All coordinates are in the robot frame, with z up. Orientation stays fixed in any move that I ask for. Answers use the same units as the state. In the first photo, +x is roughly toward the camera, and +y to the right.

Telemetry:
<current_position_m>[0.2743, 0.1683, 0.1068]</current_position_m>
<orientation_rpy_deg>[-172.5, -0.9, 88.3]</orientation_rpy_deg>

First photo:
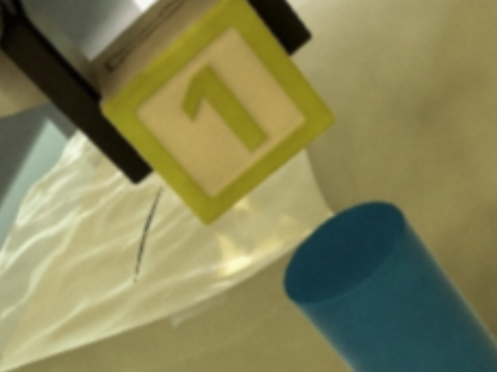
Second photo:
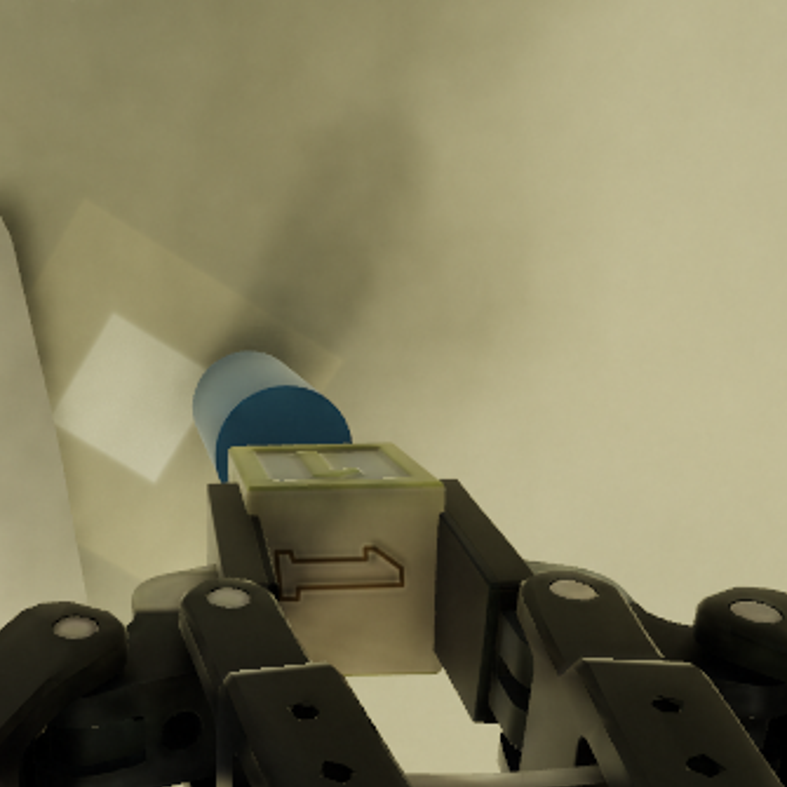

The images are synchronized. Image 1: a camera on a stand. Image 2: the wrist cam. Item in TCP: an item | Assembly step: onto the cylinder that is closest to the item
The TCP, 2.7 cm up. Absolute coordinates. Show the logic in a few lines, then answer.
Now at [0.2743, 0.1683, 0.1068]
Move by [0.0000, 0.0000, 0.0270]
x: 0.2743 + 0.0000 = 0.2743
y: 0.1683 + 0.0000 = 0.1683
z: 0.1068 + 0.0270 = 0.1338
Answer: [0.2743, 0.1683, 0.1338]

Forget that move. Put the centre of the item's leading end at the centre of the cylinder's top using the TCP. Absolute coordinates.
[0.2687, 0.1691, 0.0732]
